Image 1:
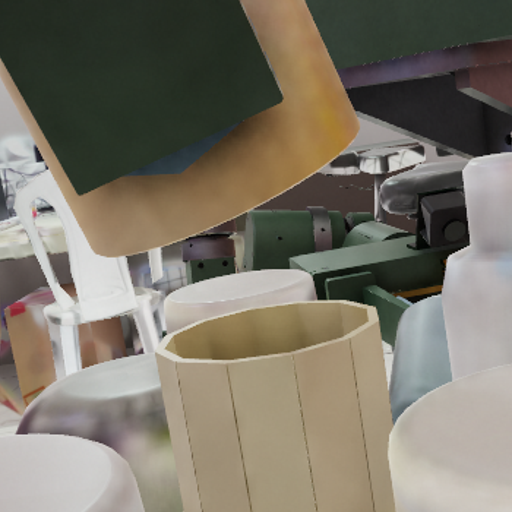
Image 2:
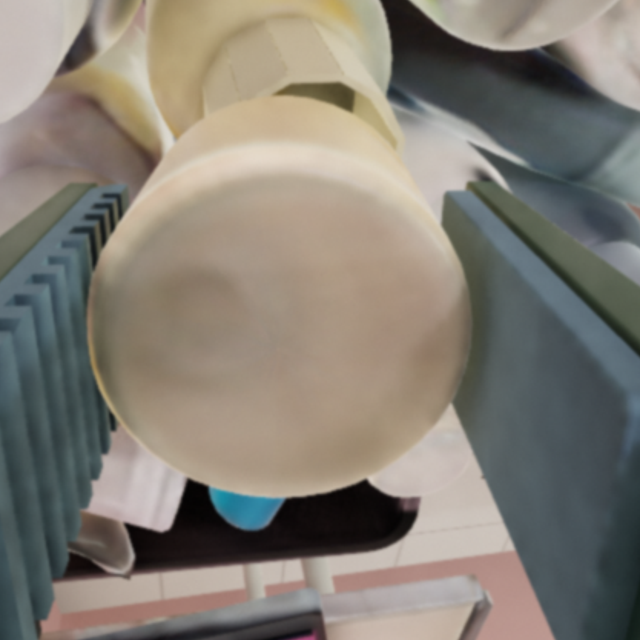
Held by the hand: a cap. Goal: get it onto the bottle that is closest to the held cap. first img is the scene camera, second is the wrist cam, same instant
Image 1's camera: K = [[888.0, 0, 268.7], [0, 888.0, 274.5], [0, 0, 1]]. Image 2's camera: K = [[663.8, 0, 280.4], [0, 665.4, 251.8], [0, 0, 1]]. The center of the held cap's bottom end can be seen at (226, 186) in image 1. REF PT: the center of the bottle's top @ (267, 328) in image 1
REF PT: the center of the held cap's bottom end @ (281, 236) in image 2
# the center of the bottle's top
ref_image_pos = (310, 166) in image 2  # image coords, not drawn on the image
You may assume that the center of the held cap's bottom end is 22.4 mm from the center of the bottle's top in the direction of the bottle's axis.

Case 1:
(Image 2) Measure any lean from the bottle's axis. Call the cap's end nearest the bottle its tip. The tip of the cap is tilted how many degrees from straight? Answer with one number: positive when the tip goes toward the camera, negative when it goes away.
-17°
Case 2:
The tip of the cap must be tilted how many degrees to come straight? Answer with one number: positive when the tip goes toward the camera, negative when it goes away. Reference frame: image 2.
+17°
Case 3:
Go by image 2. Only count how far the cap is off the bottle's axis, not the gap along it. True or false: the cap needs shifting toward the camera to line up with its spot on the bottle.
False
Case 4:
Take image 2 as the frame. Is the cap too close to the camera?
Yes.
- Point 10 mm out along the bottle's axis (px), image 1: (257, 263)
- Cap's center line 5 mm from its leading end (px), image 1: (210, 153)
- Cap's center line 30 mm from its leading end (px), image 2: (284, 337)
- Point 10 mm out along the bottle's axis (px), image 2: (322, 196)
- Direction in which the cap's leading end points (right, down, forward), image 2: [-0.01, -0.36, 0.93]
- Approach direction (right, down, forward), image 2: [-0.16, -0.59, 0.79]
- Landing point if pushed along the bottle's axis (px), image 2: (260, 160)
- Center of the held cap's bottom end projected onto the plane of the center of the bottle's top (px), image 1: (252, 345)
